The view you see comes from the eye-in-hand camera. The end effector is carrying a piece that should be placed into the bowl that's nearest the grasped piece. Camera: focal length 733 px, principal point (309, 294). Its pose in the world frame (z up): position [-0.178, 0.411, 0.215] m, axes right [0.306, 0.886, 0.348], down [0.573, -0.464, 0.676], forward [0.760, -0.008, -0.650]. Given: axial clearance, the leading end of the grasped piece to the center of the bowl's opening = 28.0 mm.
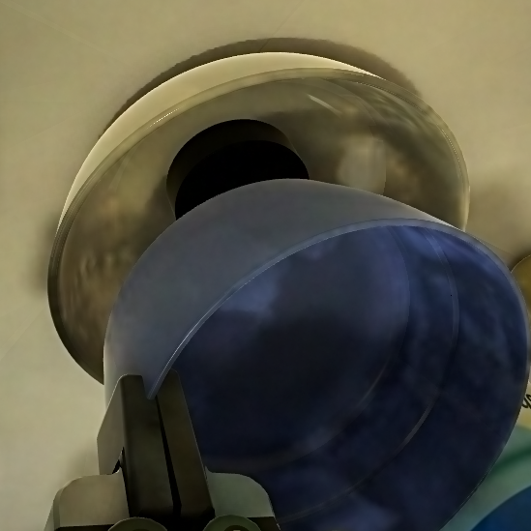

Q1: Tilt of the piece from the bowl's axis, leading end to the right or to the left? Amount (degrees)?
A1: Left, 11°

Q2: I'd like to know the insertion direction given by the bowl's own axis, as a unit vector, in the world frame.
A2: [0.00, 0.00, -1.00]

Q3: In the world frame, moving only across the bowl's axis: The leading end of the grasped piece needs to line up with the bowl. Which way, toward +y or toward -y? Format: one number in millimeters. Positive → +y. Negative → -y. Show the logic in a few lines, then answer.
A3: Move to the right ≈ 10.7 mm, along [0.08, 1.00, 0.00]
Move away from the viewer ≈ 7.3 mm, along [1.00, -0.08, 0.00]
y: 10.7 × 1.0 + 7.3 × -0.08 = 10.1 mm
Answer: +10.1

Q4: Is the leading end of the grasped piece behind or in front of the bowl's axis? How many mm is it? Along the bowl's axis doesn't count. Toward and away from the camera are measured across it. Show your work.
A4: Leading end at (267, 334), bowl at (276, 271)
Gap along the axis ≈ 28.0 mm
Pushed straight in, it lands at (239, 271)
Its miss has a component of 15.8 px toward the viewer
Scale that way ≈ 2.17 px/mm
Offset = 15.8 / 2.17 = 7.3 mm
Answer: In front, 7.3 mm

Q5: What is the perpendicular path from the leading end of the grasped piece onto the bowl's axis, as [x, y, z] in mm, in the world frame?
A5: [8.1, 10.1, 0.0]

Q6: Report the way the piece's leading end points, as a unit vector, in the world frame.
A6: [0.23, -0.21, -0.95]

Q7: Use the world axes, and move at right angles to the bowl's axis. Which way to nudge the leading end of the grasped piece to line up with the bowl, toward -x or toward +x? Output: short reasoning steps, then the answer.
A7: Move to the right ≈ 10.7 mm, along [0.08, 1.00, 0.00]
Move away from the viewer ≈ 7.3 mm, along [1.00, -0.08, 0.00]
x: 10.7 × 0.08 + 7.3 × 1.0 = 8.2 mm
Answer: +x

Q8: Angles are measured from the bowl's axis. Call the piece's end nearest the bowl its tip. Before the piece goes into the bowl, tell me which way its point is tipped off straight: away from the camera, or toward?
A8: Away

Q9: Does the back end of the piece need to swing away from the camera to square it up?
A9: Yes
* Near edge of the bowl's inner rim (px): (204, 103)
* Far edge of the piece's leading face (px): (323, 434)
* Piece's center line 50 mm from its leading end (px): (351, 429)
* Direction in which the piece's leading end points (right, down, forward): [-0.44, -0.41, 0.80]
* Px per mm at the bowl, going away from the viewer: 2.1
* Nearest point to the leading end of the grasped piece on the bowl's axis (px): (306, 332)
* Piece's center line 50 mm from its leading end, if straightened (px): (330, 478)
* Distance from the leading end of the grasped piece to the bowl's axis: 13.0 mm
